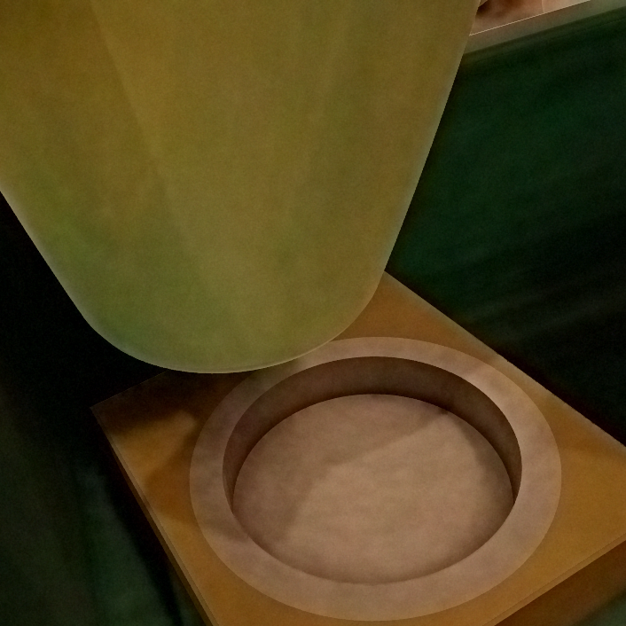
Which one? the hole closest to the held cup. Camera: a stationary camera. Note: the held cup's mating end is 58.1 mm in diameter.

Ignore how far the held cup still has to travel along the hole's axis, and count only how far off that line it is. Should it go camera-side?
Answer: Yes.
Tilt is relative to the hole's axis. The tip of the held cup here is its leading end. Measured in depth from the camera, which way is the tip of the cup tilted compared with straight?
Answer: Away from the camera
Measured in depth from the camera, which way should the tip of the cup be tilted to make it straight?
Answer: Toward the camera
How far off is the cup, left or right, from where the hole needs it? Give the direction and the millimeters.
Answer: 21 mm left
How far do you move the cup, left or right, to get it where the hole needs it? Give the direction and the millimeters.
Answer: 21 mm right
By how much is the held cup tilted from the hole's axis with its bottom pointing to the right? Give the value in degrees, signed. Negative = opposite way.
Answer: -5
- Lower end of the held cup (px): (227, 273)
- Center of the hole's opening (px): (366, 454)
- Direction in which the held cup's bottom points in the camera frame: [0.05, 0.61, 0.79]
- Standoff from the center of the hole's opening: 36 mm
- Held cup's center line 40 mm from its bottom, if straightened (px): (172, 18)
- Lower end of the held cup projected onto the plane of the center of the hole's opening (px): (258, 412)
